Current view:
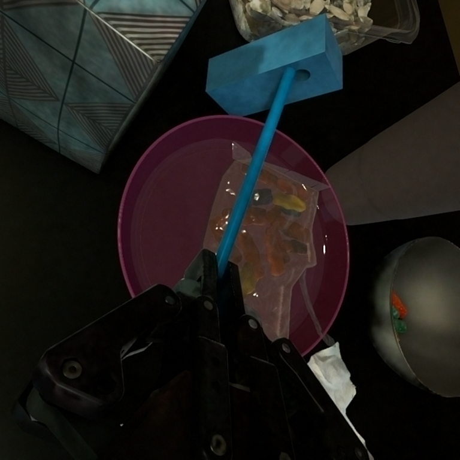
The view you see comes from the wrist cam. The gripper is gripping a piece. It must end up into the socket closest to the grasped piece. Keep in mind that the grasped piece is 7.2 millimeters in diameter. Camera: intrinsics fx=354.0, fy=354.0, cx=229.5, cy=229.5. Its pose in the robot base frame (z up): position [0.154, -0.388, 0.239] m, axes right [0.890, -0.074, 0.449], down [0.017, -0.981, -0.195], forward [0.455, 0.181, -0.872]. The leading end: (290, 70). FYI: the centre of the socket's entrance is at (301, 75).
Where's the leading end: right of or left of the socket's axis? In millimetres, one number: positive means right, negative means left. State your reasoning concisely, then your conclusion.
Leading end at (290, 70), socket at (301, 75)
Gap along the axis ≈ 3.1 mm
Pushed straight in, it lands at (290, 66)
Its miss has a component of 10.6 px left
Scale that way ≈ 1.53 px/mm
Offset = 10.6 / 1.53 = 6.9 mm
Answer: -6.9
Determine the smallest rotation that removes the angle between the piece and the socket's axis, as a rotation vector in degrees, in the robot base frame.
[-3, 1, 15]
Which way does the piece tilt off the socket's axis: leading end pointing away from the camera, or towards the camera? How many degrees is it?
away, 6°
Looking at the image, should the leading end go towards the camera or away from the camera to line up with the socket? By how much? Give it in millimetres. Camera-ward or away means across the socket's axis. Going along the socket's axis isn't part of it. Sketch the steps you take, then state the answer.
Leading end at (290, 70), socket at (301, 75)
Gap along the axis ≈ 3.1 mm
Pushed straight in, it lands at (290, 66)
Its miss has a component of 9.2 px towards the camera
Scale that way ≈ 1.04 px/mm
Offset = 9.2 / 1.04 = 8.8 mm
Answer: away, 8.8 mm
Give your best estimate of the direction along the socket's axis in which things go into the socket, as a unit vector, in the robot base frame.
[0.17, 0.99, 0.00]
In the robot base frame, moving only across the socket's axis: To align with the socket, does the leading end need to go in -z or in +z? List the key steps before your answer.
Move right ≈ 6.9 mm, along [0.80, -0.14, 0.58]
Move away from the camera ≈ 8.8 mm, along [0.58, -0.10, -0.81]
z: 6.9 × 0.58 + 8.8 × -0.81 = -3.1 mm
Answer: -z
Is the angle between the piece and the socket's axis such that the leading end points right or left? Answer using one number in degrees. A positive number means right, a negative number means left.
14
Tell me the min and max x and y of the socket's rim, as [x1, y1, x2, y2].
[292, 69, 310, 81]
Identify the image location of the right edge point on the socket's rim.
(310, 75)
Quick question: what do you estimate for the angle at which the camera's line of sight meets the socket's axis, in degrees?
52°
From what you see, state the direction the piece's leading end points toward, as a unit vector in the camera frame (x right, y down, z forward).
[0.33, -0.89, 0.31]
